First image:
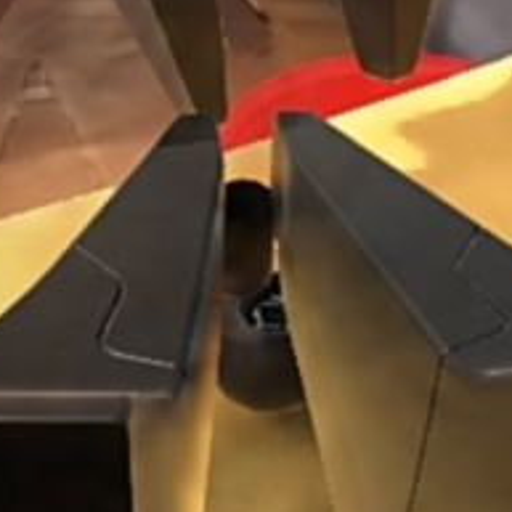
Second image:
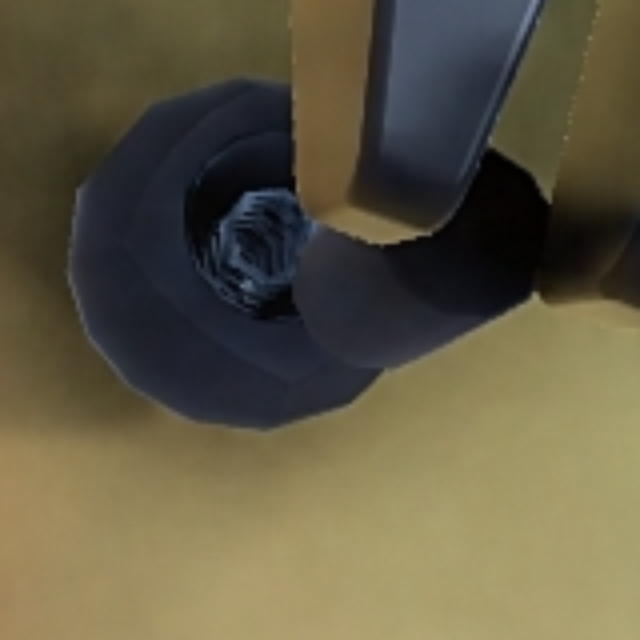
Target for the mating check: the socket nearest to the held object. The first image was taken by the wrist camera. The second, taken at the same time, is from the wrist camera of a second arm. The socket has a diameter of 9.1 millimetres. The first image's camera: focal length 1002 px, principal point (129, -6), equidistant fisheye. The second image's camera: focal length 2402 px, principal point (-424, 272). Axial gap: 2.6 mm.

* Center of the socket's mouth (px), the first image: (276, 302)
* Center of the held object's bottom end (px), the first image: (240, 275)
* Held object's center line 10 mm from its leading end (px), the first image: (243, 216)
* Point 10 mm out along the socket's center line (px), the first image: (281, 243)
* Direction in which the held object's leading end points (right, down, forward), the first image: [0.04, 0.85, 0.53]
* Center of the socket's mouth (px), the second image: (285, 224)
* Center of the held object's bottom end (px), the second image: (370, 291)
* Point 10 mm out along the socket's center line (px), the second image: (347, 177)
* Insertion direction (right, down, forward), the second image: [0.01, 0.19, 0.98]
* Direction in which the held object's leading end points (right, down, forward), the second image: [0.00, 0.22, 0.98]
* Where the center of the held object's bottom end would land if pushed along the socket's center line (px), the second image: (354, 301)
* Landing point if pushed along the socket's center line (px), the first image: (239, 289)

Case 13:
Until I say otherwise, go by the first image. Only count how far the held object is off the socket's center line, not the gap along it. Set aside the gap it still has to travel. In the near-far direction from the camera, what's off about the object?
It's too far from the camera.

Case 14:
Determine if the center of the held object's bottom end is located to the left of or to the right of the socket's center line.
Left

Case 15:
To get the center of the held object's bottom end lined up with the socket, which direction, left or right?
Right

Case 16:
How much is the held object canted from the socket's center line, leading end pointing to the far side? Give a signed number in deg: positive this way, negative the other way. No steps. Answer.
2.0

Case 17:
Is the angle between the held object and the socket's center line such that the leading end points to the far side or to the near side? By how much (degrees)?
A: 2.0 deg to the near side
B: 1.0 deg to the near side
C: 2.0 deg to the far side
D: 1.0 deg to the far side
C

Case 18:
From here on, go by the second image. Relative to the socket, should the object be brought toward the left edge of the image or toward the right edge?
It should be brought toward the left edge.

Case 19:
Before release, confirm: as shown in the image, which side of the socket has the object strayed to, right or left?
Right

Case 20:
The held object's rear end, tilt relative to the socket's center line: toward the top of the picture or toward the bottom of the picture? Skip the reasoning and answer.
Up
